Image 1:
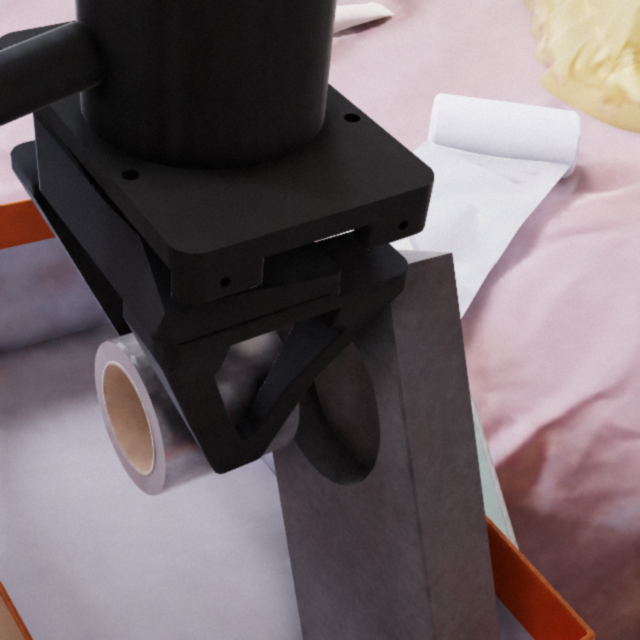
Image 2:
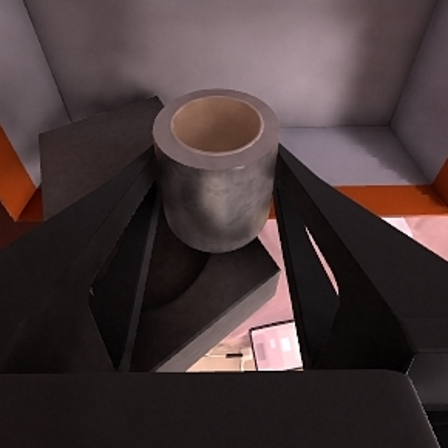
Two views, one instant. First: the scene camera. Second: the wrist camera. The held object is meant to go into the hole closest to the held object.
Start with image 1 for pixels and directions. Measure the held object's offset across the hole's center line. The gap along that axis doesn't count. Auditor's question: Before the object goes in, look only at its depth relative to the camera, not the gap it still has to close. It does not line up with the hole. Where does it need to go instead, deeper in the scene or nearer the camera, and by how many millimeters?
Nearer the camera, 27.1 mm
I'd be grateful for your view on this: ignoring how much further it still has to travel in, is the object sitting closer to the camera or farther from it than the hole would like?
farther
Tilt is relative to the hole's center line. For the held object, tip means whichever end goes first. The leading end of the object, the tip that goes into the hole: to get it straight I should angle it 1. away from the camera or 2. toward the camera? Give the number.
1
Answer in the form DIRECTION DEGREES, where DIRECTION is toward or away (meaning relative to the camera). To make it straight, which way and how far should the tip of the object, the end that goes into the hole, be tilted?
away 2
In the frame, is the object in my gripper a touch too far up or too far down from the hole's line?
up
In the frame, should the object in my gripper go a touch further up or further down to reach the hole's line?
down
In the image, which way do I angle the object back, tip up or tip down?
Tip down
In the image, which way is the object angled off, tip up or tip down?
Tip up
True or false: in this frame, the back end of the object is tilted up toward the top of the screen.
False
